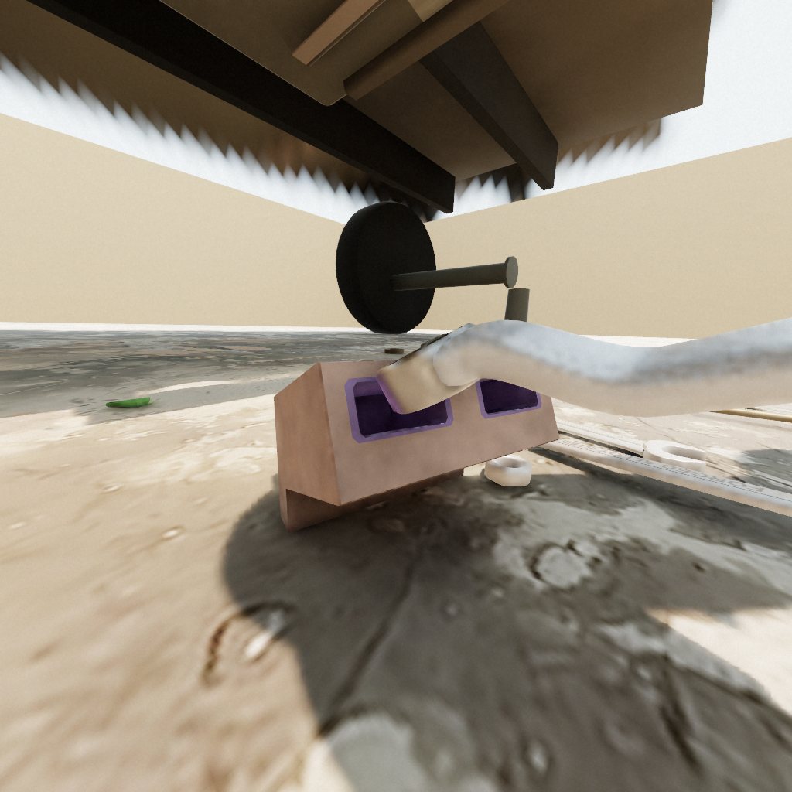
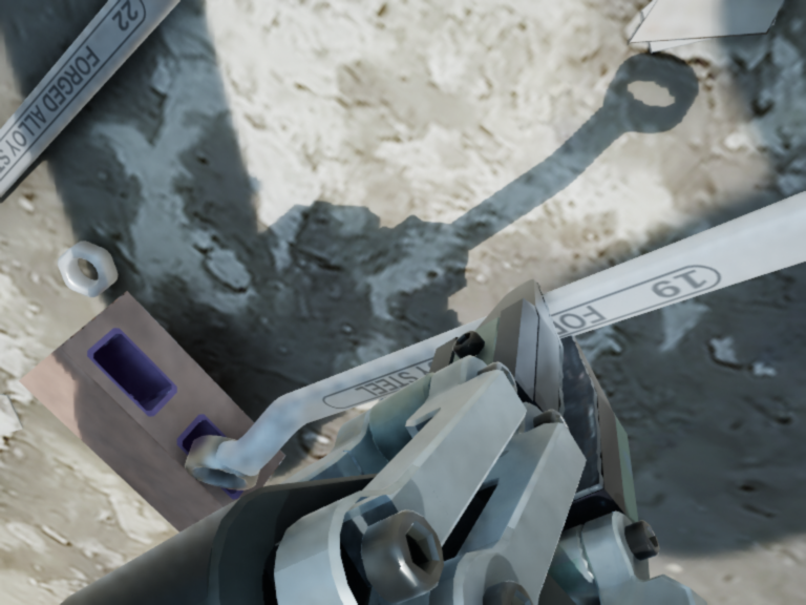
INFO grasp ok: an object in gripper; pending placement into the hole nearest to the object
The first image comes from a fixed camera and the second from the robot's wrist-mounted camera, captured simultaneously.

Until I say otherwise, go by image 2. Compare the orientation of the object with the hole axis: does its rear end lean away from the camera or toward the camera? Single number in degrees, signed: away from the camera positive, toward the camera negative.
0
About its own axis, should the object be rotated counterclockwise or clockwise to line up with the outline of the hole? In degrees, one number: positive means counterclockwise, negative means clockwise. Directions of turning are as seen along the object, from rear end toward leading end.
-22
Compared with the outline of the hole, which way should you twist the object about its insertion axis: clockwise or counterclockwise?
Twist it clockwise.
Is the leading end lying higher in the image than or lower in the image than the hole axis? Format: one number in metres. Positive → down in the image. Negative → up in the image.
+0.0028
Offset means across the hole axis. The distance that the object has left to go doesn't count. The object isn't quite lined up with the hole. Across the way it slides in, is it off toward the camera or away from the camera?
toward
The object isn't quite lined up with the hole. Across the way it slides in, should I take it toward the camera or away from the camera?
away
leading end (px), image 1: [403, 380]
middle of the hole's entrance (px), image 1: [404, 404]
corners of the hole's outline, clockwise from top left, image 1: [352, 382], [440, 375], [448, 422], [360, 439]
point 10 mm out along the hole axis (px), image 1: [427, 398]
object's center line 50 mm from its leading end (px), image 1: [605, 304]
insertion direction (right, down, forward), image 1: [-0.53, 0.16, 0.83]
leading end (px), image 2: [207, 468]
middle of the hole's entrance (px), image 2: [218, 456]
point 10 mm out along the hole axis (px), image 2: [231, 452]
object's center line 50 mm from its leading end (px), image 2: [281, 445]
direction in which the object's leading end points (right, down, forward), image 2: [-0.66, 0.31, 0.68]
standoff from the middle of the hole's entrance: 0.0006 m
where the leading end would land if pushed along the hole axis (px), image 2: [206, 468]
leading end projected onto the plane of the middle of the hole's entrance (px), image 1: [402, 380]
